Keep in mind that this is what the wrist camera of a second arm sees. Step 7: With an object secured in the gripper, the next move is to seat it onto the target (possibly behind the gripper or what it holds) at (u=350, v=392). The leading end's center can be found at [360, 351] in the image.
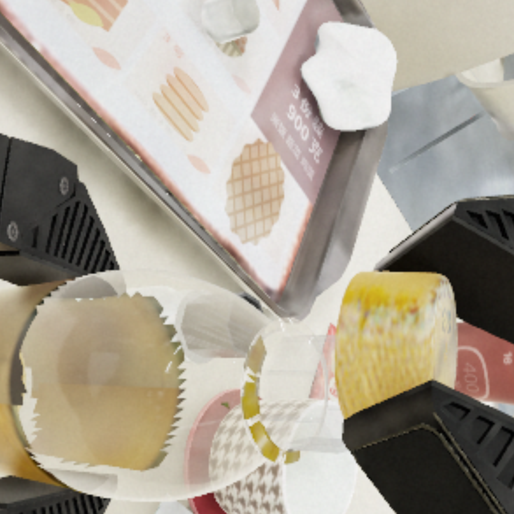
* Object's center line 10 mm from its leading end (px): [411, 353]
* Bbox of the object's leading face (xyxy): [333, 271, 381, 431]
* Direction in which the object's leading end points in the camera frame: [-0.94, -0.05, 0.35]
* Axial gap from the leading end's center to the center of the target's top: 5.5 mm
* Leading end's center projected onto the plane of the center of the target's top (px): [335, 351]
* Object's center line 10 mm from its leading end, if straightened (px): [407, 351]
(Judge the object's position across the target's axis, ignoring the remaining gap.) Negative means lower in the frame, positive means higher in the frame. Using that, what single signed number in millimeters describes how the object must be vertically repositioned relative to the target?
-8.2 mm
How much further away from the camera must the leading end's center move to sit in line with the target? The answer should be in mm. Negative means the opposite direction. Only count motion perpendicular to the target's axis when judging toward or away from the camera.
6.1
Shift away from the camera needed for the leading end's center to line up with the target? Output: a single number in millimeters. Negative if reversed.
6.1
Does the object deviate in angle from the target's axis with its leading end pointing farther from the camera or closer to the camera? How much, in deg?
12° closer
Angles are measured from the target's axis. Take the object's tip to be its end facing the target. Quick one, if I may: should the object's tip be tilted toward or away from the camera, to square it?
Away
